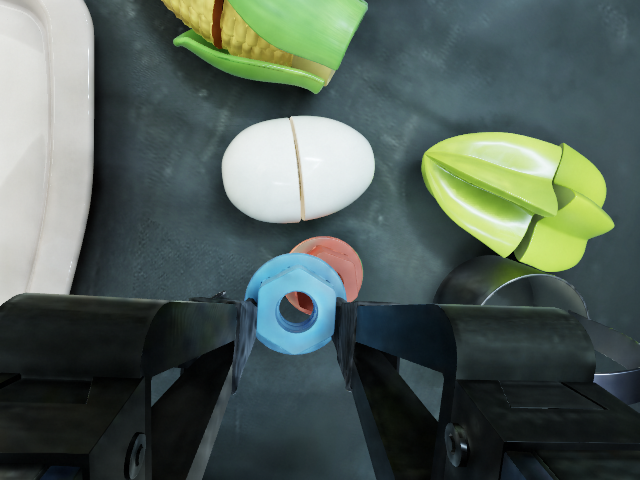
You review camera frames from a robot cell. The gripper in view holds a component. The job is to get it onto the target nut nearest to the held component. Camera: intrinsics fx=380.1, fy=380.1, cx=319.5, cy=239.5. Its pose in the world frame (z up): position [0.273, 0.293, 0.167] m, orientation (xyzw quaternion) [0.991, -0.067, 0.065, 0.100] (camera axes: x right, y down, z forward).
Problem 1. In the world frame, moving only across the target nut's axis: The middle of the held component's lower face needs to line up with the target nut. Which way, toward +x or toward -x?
+x
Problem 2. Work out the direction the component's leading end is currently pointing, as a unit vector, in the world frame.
[0.04, -0.16, -0.99]
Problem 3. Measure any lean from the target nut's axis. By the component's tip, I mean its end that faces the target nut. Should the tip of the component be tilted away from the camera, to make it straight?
No
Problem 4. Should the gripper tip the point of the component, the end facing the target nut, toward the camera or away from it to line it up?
Toward the camera
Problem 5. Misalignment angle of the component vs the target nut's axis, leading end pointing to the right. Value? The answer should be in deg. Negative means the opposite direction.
0.4
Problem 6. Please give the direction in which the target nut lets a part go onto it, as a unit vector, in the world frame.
[0.00, 0.00, -1.00]
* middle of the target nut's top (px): (327, 285)
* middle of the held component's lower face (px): (296, 303)
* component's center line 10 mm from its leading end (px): (296, 309)
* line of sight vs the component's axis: 11.8°
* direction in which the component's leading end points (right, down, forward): [-0.08, -0.04, 1.00]
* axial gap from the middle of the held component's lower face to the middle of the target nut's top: 16.6 mm
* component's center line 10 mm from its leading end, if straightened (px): (298, 314)
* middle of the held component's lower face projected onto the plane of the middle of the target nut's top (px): (292, 287)
